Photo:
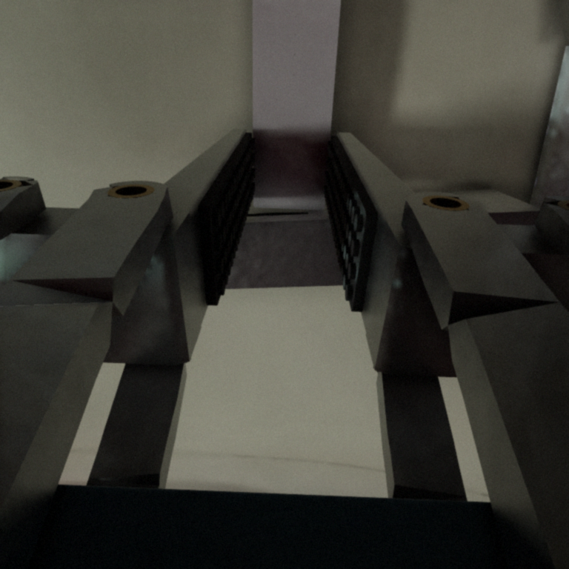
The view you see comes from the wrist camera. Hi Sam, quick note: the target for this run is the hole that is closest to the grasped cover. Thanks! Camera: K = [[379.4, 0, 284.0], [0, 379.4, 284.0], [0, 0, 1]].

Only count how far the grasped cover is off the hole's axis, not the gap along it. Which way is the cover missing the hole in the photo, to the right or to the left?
It's missing it to the right.
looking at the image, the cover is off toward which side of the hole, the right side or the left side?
the right side
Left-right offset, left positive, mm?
-6.4 mm
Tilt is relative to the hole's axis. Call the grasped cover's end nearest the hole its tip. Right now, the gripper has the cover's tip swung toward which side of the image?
Left
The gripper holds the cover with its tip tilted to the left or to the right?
The tip is tilted to the left.
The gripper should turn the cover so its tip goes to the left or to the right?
So the tip goes to the right.
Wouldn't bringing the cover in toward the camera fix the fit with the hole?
Yes
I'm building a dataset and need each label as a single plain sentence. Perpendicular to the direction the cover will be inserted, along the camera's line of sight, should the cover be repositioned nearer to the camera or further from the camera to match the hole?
It should be repositioned nearer to the camera.
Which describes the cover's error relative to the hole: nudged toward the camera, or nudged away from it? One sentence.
It's nudged away from the camera.
